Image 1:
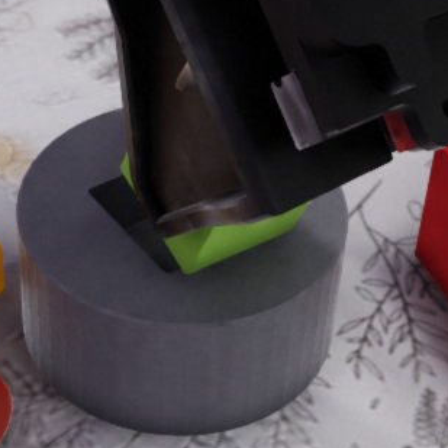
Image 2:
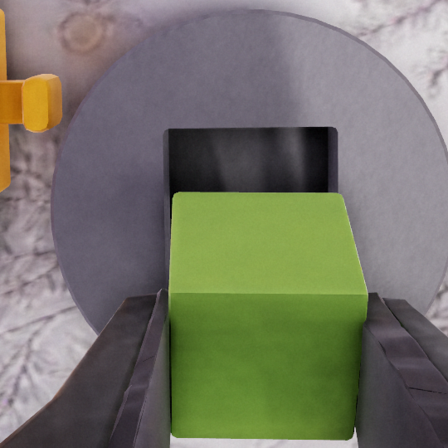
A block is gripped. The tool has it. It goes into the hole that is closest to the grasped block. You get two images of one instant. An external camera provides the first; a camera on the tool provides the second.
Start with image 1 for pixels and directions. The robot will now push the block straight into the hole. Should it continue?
No. Swing the block's back end 14° to the left and 16° away from the viewer, pivoting on its leading end. Move the block 4.0 mm to the left and 4.6 mm away from the viewer. Then guide it straight in.
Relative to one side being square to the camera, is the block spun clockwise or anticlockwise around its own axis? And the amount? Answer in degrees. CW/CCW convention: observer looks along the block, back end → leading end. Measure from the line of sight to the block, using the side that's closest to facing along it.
34° clockwise
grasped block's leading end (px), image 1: (206,200)
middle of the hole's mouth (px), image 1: (184,204)
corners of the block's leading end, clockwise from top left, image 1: (117,168), (226,127), (292,231), (184,277)
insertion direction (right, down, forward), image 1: [-0.11, 0.69, 0.71]
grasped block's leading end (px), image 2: (254,260)
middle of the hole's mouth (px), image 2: (250,213)
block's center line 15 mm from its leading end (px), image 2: (260,322)
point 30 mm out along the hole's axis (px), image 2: (256,258)
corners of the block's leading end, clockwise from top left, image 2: (172,189), (343,190), (331,326), (173,324)
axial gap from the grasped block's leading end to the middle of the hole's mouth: 5.8 mm
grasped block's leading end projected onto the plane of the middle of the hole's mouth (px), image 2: (253,251)
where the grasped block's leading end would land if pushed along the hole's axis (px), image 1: (204,222)
